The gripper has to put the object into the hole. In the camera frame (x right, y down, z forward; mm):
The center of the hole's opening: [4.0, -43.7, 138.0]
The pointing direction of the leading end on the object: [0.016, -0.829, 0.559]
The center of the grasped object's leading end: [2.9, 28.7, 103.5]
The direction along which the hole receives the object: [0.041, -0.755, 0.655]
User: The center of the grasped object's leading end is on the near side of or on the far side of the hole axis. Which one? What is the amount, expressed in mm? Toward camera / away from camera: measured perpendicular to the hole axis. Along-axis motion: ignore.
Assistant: 21 mm to the far side
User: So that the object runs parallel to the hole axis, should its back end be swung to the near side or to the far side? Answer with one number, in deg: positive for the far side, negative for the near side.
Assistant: -7
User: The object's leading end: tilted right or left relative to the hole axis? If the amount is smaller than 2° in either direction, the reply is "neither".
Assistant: neither
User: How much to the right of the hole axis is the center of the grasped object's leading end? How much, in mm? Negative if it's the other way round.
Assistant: 2
